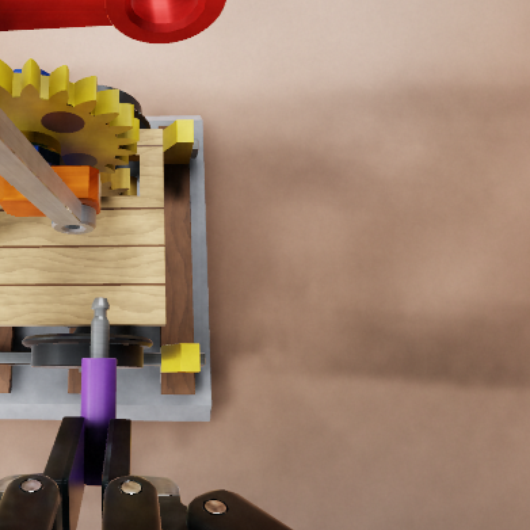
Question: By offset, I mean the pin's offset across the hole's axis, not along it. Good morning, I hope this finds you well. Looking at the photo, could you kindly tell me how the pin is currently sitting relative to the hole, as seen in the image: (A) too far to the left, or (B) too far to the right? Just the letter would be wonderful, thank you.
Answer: B
